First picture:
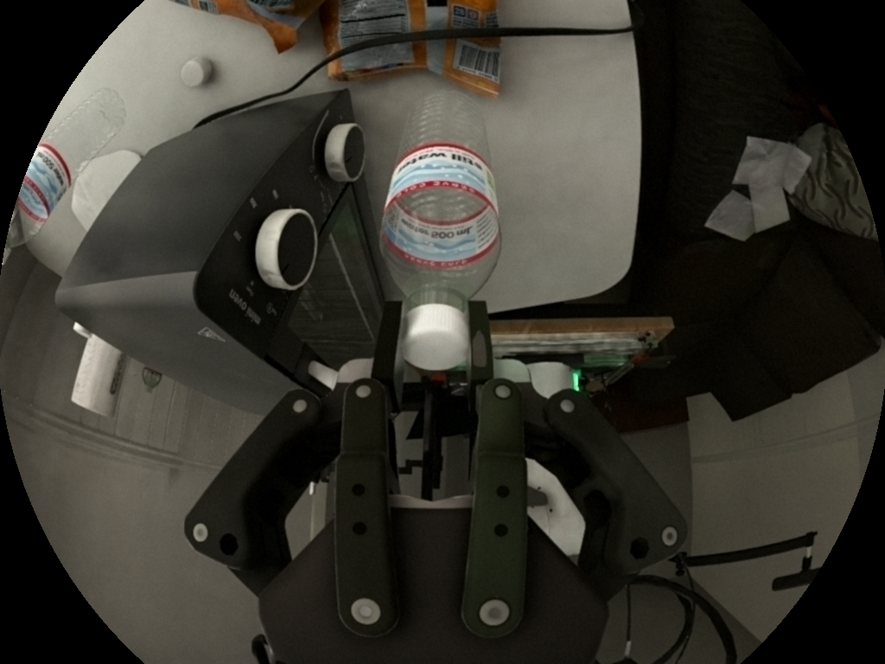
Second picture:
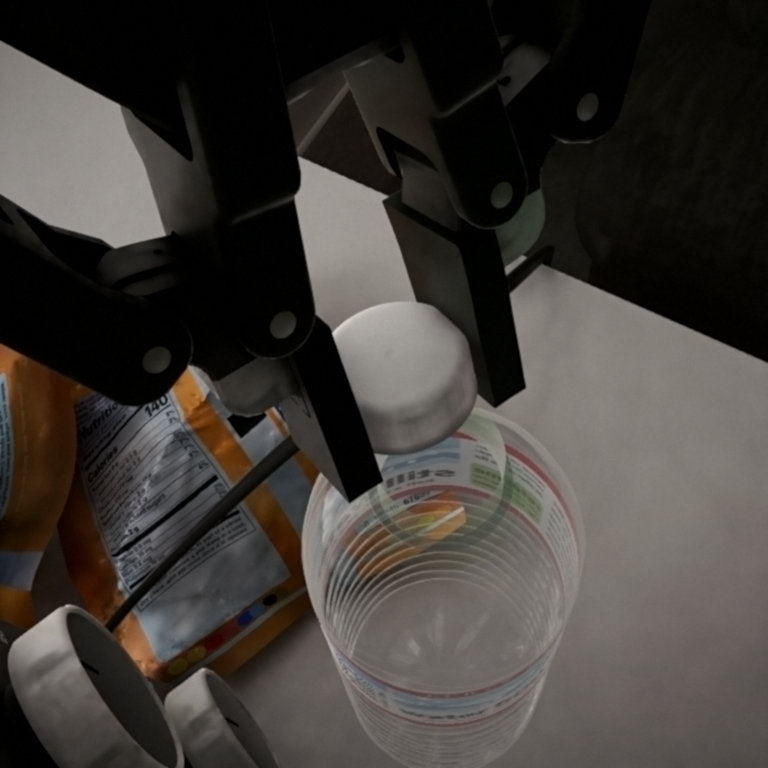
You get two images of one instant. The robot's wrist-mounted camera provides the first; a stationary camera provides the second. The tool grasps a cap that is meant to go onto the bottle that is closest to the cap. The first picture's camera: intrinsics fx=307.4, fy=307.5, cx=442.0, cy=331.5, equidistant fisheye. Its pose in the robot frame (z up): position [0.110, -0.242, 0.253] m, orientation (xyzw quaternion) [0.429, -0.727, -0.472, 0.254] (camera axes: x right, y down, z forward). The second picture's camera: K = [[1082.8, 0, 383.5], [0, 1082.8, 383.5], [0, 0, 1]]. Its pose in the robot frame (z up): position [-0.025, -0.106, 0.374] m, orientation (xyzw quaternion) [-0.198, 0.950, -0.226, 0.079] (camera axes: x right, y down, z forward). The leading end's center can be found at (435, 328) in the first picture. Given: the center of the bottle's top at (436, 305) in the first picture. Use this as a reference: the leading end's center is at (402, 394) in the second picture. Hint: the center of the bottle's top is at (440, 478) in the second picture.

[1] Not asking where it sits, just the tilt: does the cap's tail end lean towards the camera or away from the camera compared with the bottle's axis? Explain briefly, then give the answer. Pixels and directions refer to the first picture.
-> If it were straight, the cap would be seen about 64° from end-on
It's seen about 49° from end-on
Its tail end leans 64 - 49 = 15° towards the camera, so its leading end points away from the camera
=> Towards
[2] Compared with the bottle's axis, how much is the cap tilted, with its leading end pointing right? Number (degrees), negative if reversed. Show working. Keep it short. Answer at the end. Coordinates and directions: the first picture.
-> Leading end at (435, 328)
10 mm back along its center line: (435, 349)
If it were straight, that would be at (434, 352)
The difference has a component of 0.4 px right
At about 2.67 px/mm, that's 0.4 / 2.67 = 0.1 mm
Its tail end leans asin(0.1 / 10) = 1° that way, so its leading end points left
=> -1
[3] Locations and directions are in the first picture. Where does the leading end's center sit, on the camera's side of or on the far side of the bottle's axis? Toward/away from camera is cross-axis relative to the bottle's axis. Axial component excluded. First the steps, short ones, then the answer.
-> The first picture: leading end at (435, 328), bottle at (436, 305)
The second picture: leading end at (402, 394), bottle at (440, 478)
Let g be the gap along the axis, d the offset away from the first picture's camera, and s the offset to the right in the first picture
s ≈ -0.1 mm
In the first picture it looks 9.0 mm out along the axis: 0.87 g + 0.5 d = 9.0
In the second picture it looks 15.4 mm out along the axis: 0.38 g - 0.78 d + 0.49 s = 15.4
Solving: g = 17.0 mm, d = -11.5 mm
=> Camera's side
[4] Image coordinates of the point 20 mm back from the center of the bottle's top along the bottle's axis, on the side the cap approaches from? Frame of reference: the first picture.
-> (434, 346)
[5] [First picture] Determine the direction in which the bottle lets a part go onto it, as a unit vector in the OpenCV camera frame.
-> [0.03, -0.90, 0.43]
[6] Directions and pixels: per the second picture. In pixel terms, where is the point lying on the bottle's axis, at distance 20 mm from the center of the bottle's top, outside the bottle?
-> (438, 434)
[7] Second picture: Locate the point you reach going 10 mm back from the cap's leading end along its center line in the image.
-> (392, 357)
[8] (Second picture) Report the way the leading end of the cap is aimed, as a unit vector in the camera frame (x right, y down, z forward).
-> [0.19, 0.64, 0.74]
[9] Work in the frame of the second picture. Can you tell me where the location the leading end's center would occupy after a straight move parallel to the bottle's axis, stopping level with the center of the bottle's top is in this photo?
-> (406, 434)
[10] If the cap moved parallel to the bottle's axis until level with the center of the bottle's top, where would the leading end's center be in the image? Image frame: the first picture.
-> (437, 291)
